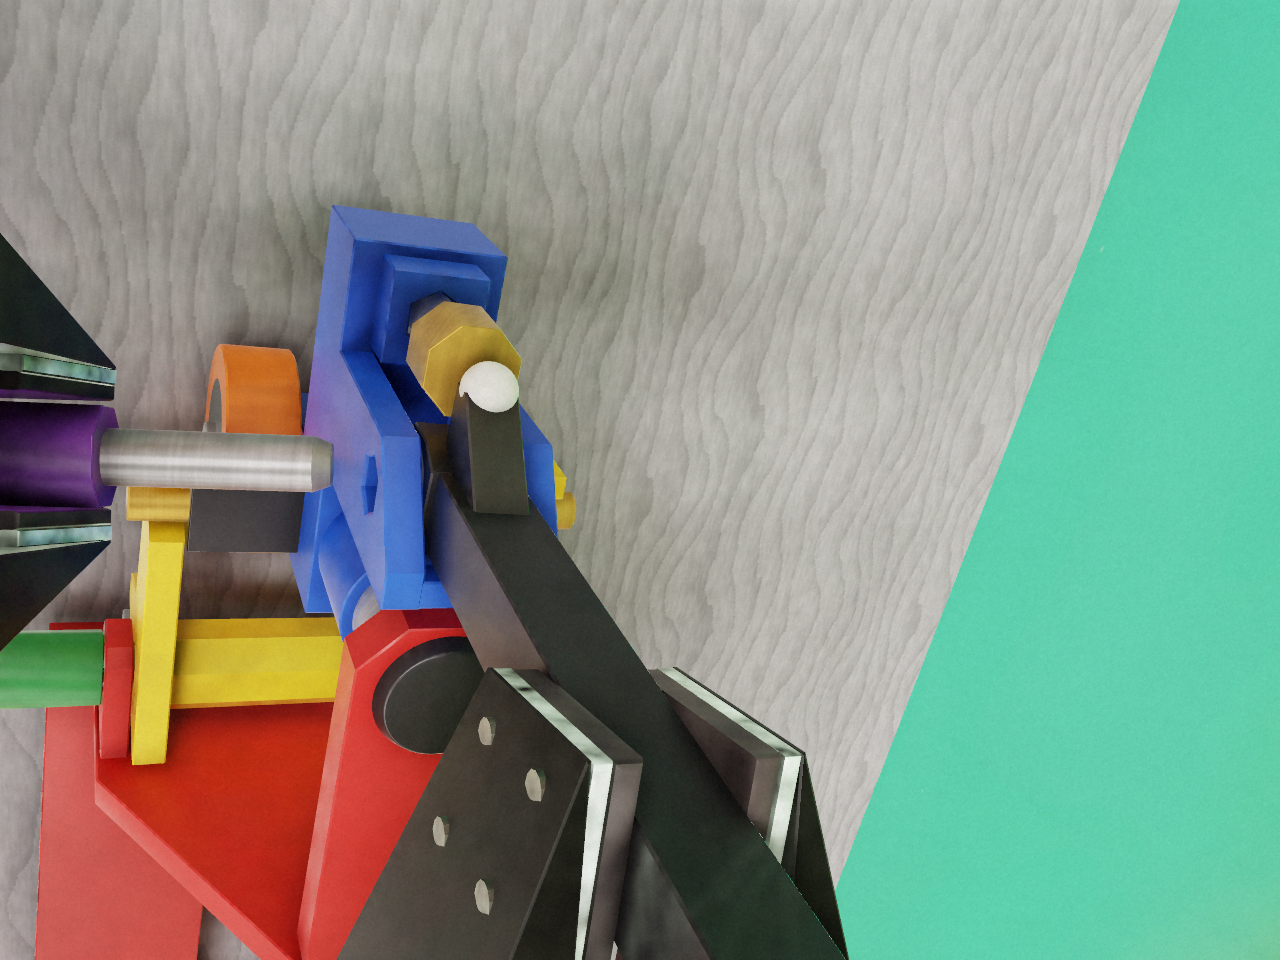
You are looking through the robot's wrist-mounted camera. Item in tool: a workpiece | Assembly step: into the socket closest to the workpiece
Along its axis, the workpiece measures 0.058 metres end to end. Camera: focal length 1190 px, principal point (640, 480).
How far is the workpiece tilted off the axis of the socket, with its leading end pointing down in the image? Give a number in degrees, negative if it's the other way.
-1

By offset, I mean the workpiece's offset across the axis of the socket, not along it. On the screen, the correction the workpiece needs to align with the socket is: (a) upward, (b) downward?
(b) downward

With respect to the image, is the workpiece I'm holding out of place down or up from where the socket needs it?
up

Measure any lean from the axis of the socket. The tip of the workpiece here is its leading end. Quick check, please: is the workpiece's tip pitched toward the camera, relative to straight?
Yes

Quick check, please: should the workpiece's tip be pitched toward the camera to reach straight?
No

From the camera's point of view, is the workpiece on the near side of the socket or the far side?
The near side.
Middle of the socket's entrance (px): (369, 483)
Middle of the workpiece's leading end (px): (332, 464)
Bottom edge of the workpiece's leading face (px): (331, 489)
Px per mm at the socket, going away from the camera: 1.5
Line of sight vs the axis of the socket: 77 degrees
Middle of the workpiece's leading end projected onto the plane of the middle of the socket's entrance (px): (374, 466)
